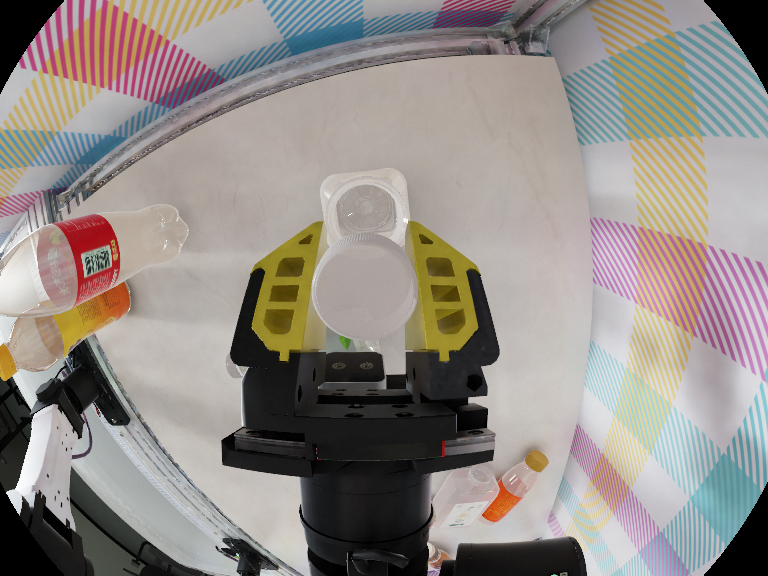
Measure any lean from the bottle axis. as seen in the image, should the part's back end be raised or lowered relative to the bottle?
it should be raised.
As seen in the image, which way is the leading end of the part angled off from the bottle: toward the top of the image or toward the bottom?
top
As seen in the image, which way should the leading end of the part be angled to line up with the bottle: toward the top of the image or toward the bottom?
bottom
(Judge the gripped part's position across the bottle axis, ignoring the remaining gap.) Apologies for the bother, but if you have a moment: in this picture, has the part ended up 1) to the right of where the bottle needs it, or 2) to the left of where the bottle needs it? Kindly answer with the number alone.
2
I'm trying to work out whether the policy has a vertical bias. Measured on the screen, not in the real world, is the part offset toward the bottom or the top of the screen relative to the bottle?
Bottom
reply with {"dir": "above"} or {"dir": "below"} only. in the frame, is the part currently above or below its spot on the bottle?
{"dir": "below"}
